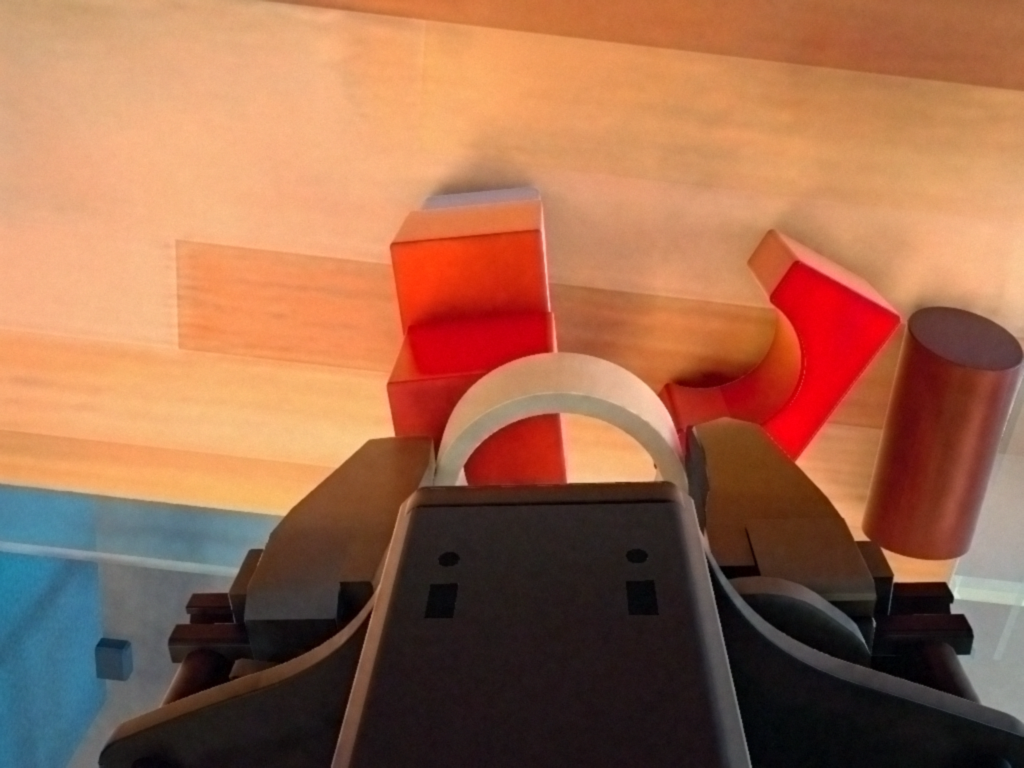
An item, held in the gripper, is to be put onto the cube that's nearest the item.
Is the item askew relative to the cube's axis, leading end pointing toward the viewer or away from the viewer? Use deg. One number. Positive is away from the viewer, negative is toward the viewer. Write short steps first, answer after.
Leading end at (559, 460)
10 mm back along its center line: (559, 491)
If it were straight, that would be at (560, 489)
The difference has a component of 2.0 px away from the viewer
At about 5.39 px/mm, that's 2.0 / 5.39 = 0.4 mm
Its back end leans asin(0.4 / 10) = 2° that way, so its leading end points toward the viewer
So: -2
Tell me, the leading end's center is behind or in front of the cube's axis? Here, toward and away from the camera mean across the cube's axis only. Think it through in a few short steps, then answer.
Leading end at (559, 460), cube at (479, 452)
Gap along the axis ≈ 3.6 mm
Pushed straight on, it lands at (559, 450)
Its miss has a component of 6.4 px toward the viewer
Scale that way ≈ 5.08 px/mm
Offset = 6.4 / 5.08 = 1.3 mm
So: In front
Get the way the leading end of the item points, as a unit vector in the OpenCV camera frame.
[0.04, -0.43, 0.90]
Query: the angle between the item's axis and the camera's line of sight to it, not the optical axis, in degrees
30°
